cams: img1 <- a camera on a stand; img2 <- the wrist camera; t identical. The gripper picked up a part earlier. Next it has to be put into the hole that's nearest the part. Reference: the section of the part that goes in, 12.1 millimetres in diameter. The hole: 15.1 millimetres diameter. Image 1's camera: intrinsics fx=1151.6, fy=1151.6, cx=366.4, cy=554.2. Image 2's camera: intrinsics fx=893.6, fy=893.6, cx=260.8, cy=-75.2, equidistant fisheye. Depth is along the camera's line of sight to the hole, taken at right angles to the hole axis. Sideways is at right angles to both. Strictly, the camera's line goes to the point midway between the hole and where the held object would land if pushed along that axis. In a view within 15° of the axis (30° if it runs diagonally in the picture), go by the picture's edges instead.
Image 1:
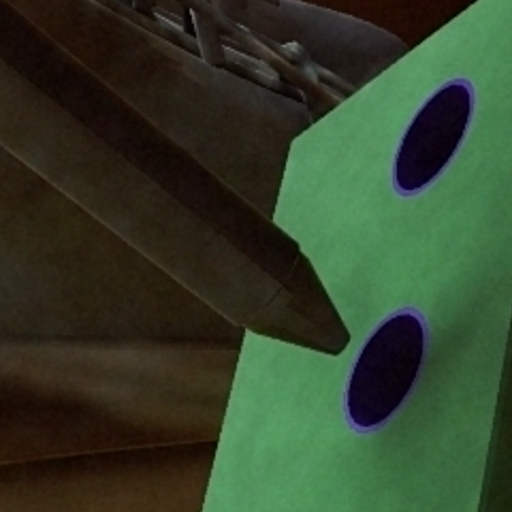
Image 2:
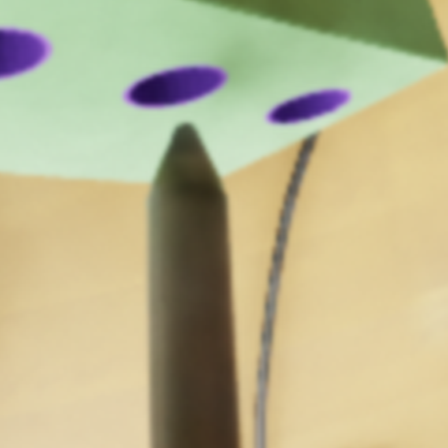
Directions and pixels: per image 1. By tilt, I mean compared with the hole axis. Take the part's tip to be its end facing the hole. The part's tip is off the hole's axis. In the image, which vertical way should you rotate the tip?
Up
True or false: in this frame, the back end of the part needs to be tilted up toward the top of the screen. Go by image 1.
False
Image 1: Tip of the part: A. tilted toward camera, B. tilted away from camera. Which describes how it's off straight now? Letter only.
A
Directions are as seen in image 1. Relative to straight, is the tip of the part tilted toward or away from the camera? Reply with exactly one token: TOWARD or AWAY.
TOWARD
